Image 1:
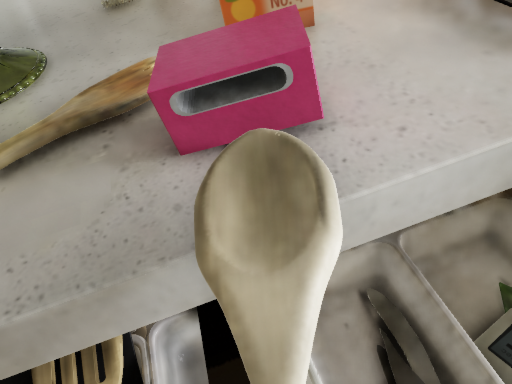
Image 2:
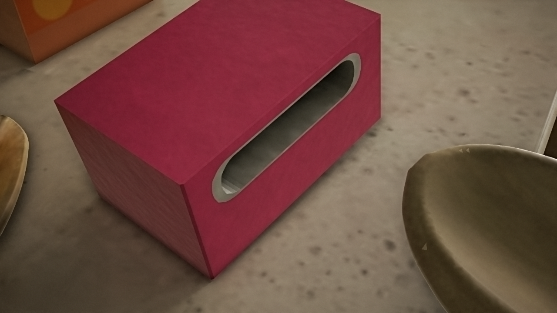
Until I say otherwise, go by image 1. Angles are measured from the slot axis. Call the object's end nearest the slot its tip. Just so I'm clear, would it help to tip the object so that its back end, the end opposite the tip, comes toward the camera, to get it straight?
Yes
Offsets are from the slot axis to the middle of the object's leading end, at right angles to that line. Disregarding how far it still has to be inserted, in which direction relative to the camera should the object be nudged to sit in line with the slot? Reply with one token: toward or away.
toward
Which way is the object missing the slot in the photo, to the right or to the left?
It's missing it to the right.
